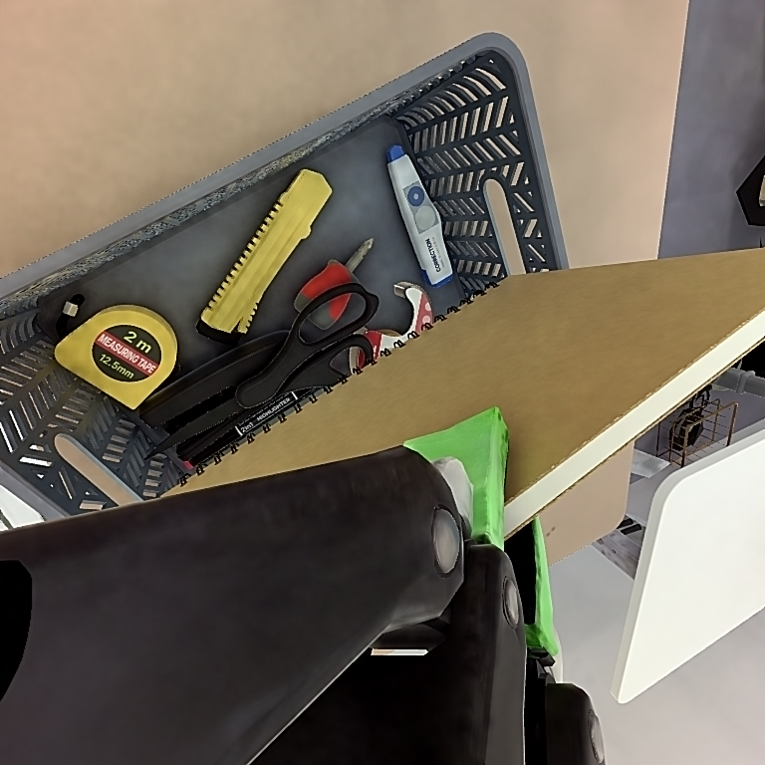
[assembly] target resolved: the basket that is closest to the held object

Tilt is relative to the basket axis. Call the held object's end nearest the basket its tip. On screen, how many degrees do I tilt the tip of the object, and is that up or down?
10°, up
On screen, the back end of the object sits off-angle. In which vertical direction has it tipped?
Up
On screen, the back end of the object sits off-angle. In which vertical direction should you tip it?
Down
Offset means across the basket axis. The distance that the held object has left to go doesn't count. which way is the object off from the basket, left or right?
left
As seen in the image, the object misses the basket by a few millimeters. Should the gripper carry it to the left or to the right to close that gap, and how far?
To the right, 1.7 mm
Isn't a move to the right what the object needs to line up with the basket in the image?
Yes
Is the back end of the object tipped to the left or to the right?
left
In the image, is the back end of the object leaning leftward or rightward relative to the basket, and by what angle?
Leftward, 4°
